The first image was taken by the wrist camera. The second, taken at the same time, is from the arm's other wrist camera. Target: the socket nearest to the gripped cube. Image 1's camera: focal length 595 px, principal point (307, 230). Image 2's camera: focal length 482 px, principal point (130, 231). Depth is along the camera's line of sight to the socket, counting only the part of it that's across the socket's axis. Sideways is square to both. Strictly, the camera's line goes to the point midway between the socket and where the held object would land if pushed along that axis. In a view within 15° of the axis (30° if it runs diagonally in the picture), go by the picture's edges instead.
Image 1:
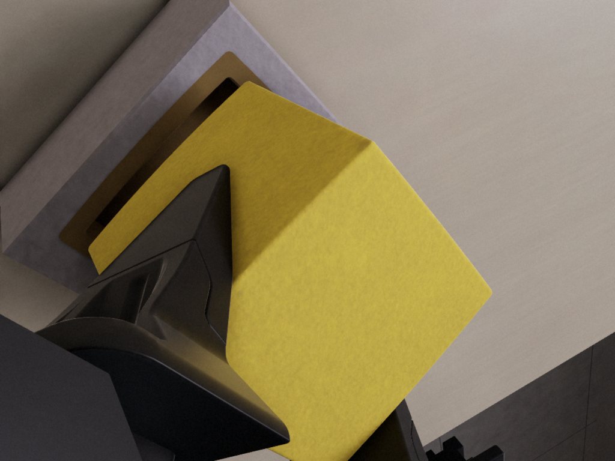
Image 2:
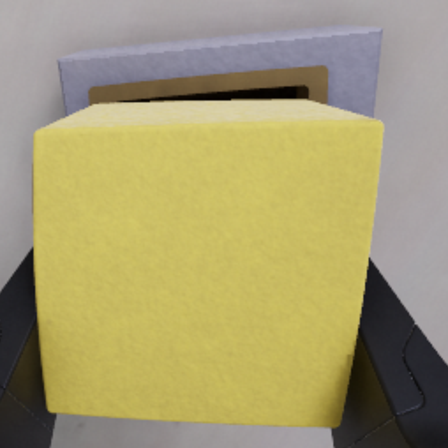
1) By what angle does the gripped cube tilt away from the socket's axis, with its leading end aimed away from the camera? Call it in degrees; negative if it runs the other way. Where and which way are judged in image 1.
+1.7
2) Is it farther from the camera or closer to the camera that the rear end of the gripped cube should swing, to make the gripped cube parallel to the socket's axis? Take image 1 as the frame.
farther
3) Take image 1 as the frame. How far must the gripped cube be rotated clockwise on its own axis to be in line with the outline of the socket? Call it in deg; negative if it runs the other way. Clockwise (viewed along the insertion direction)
-3.4
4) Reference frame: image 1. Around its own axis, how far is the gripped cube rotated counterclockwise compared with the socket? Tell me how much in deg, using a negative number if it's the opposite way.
-3.4
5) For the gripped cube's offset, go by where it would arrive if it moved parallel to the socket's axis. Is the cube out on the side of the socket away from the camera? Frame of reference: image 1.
No
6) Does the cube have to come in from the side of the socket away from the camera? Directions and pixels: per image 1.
No
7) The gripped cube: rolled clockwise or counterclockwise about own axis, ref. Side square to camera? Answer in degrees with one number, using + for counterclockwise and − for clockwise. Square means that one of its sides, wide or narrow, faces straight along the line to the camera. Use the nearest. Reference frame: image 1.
+2.5
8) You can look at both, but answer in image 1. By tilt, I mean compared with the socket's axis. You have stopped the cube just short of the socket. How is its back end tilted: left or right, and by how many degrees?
Right, 4.7°
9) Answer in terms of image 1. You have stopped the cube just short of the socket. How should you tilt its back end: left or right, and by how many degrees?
Left, 4.7°
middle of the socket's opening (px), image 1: (229, 212)
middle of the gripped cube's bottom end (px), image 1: (240, 227)
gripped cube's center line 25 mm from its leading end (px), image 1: (278, 265)
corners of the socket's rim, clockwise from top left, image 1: (227, 70), (352, 194), (231, 325), (80, 233)
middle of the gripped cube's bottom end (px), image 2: (194, 205)
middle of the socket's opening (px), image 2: (206, 189)
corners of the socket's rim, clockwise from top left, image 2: (101, 101), (310, 84), (301, 268), (122, 274)
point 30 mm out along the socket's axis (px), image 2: (210, 224)
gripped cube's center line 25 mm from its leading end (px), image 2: (194, 233)
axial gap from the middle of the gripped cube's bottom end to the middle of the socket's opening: 16.7 mm
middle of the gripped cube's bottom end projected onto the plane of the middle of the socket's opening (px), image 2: (194, 187)
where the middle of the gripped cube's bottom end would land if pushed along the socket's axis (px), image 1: (222, 203)
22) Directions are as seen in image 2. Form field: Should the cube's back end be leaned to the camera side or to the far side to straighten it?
The back end should be leaned 5.0° to the far side.
